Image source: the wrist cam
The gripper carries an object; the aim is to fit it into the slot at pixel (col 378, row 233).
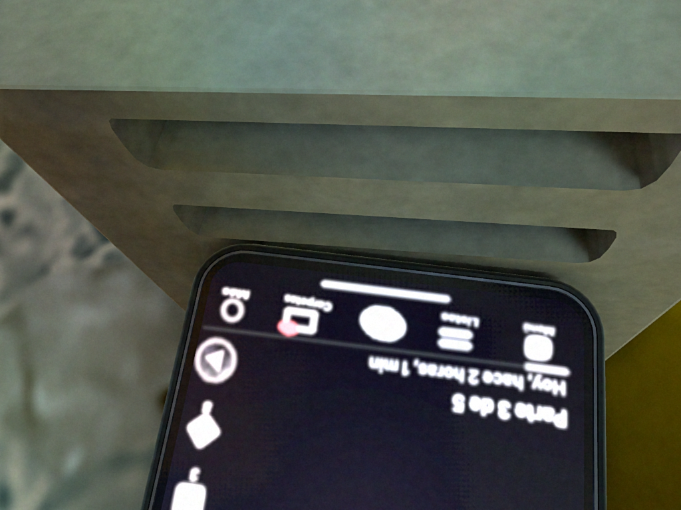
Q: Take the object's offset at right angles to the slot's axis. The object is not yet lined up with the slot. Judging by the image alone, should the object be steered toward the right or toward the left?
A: Toward the left

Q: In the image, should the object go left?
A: Yes

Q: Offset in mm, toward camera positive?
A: -9.6 mm

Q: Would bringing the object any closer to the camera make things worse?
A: No

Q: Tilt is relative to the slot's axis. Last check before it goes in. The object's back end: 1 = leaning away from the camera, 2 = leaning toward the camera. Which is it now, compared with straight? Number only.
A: 1
